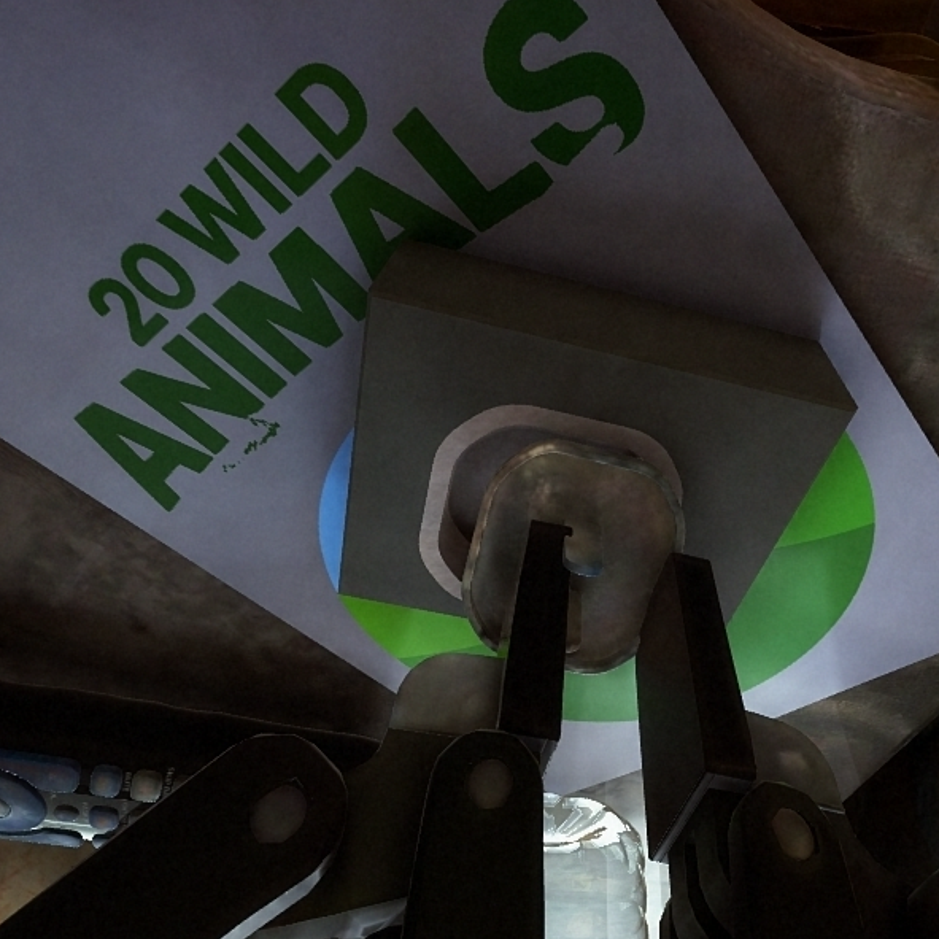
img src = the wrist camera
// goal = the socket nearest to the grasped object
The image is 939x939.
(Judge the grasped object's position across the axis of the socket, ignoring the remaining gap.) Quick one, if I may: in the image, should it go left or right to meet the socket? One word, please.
left
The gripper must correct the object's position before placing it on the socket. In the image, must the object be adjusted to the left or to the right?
To the left
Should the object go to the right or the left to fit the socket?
It should go to the left.
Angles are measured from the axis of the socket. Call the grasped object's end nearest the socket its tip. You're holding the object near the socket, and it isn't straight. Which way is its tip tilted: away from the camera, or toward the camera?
away
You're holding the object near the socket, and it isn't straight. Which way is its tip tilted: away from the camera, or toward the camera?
away
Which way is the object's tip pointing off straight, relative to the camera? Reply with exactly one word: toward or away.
away
